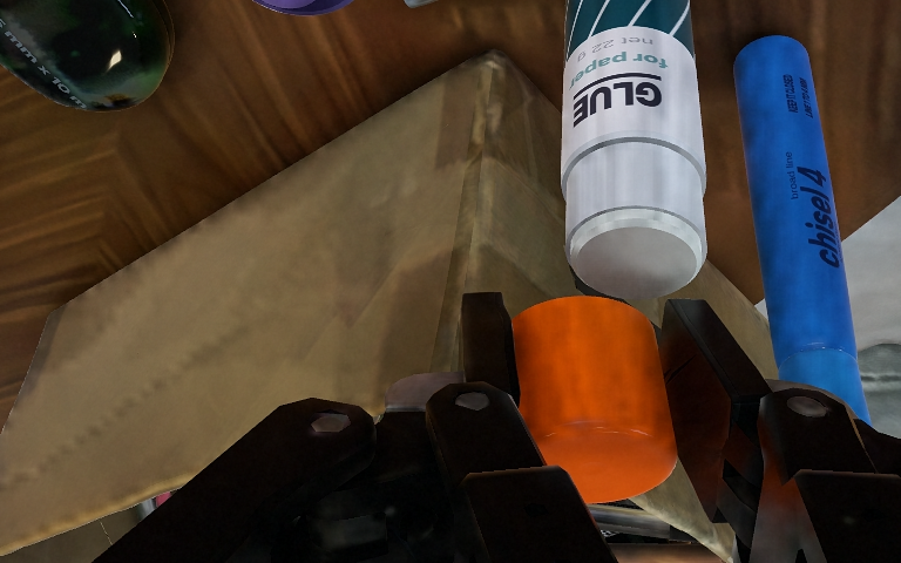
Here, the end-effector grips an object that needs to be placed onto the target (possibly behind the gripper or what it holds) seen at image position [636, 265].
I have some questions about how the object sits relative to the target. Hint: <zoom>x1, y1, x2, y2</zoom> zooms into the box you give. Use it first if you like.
<zoom>370, 160, 770, 560</zoom>
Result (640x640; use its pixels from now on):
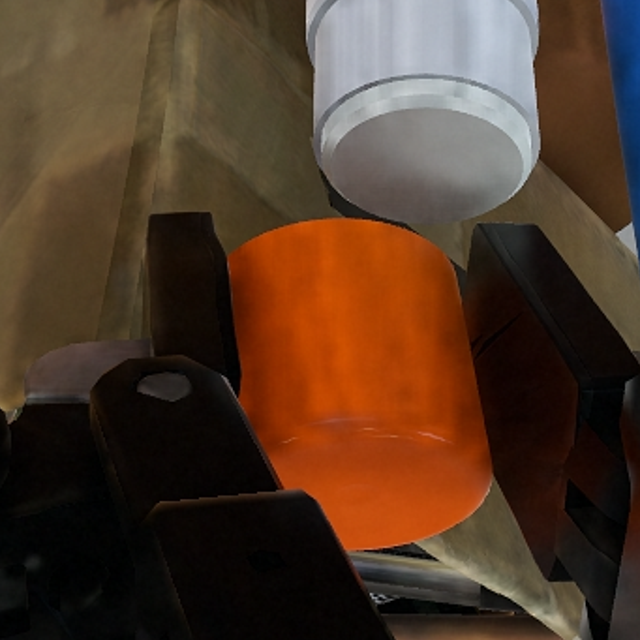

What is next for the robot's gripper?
Tilt the object's rear end 6° to the left, pivoting on its leading end. Shift the object 10.5 mm to the right and 8.4 mm toward the viewer. Then guide it straight on.

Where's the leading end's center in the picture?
[330, 291]

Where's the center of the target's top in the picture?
[427, 169]

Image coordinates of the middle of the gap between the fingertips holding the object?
[330, 298]

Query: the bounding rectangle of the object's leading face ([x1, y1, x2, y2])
[207, 216, 456, 358]

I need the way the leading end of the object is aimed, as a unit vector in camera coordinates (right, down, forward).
[0.00, -0.78, 0.63]

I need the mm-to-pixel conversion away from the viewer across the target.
5.7

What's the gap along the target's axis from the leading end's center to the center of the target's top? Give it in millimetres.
10.6 mm

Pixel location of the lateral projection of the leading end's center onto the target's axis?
[429, 248]

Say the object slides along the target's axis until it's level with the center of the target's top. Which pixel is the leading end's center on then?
[332, 215]
